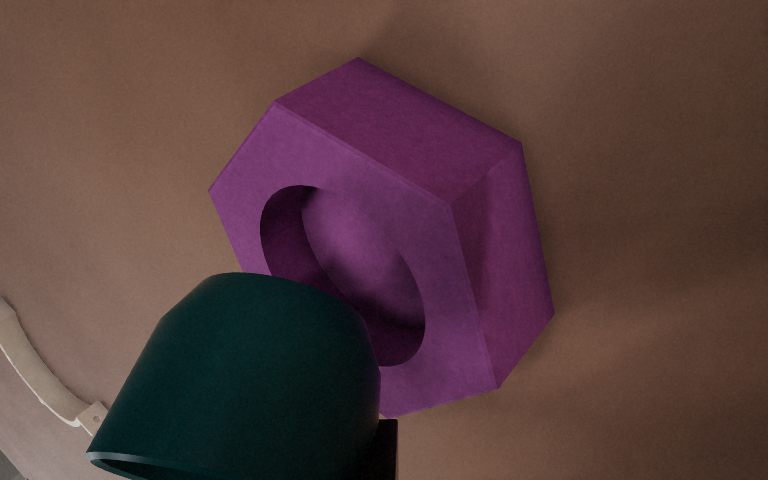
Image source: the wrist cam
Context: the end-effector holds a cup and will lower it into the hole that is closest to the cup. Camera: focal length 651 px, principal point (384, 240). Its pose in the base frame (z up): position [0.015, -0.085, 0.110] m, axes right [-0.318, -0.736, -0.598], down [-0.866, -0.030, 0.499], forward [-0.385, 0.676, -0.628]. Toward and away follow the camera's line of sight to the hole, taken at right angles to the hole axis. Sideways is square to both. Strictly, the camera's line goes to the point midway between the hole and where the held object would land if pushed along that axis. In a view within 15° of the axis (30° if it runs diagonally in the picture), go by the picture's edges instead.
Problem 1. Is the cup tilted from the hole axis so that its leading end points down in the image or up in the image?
up
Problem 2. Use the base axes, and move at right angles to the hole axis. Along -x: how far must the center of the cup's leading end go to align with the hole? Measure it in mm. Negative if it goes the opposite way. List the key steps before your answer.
Move down in the image ≈ 2.7 mm, along [-0.87, -0.49, 0.00]
Move farther from the camera ≈ -0.9 mm, along [-0.49, 0.87, 0.00]
x: 2.7 × -0.87 + -0.9 × -0.49 = -1.9 mm
So: 1.9
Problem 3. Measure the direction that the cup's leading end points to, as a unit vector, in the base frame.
[0.51, 0.21, -0.84]
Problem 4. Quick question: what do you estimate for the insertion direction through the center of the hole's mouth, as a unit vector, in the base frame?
[0.00, 0.00, -1.00]
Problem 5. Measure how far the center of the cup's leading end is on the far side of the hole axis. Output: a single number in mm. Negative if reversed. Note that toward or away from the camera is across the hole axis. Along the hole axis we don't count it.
0.9
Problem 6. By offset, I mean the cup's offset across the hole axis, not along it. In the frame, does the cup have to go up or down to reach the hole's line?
It has to go down in the frame.
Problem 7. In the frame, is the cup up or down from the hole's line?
It's up from the line in the frame.
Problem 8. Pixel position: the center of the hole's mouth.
(336, 280)
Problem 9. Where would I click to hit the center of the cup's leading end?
(282, 312)
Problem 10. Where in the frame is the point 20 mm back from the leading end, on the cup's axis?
(261, 387)
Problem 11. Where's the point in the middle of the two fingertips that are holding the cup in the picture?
(355, 456)
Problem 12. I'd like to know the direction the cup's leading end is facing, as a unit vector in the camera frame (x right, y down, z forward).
[0.19, -0.86, 0.47]
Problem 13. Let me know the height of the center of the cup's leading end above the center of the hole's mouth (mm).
18.2
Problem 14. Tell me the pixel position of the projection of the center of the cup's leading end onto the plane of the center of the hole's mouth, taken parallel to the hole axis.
(329, 274)
